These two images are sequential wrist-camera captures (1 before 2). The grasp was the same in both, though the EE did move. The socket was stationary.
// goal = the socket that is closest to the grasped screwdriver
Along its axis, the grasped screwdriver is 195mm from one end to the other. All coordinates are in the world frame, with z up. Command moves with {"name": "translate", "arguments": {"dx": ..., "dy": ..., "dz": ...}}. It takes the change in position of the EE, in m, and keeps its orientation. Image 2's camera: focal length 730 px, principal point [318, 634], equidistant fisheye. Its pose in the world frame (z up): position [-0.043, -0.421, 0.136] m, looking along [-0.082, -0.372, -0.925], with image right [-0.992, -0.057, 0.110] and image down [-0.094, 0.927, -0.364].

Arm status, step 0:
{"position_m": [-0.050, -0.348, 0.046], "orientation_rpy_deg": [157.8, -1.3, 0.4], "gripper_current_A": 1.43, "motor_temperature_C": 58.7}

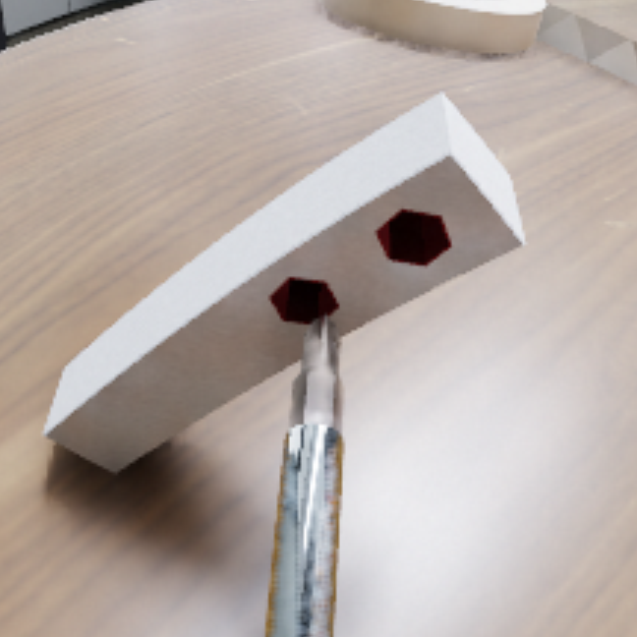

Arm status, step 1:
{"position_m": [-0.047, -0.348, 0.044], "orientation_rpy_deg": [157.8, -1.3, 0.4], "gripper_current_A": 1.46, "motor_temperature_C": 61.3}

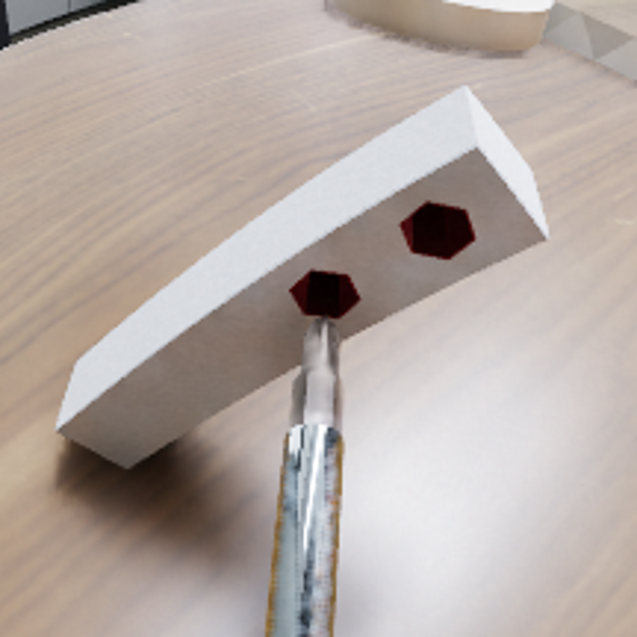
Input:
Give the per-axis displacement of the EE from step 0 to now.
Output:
[0.003, 0.000, -0.002]
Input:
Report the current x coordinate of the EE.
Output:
-0.047
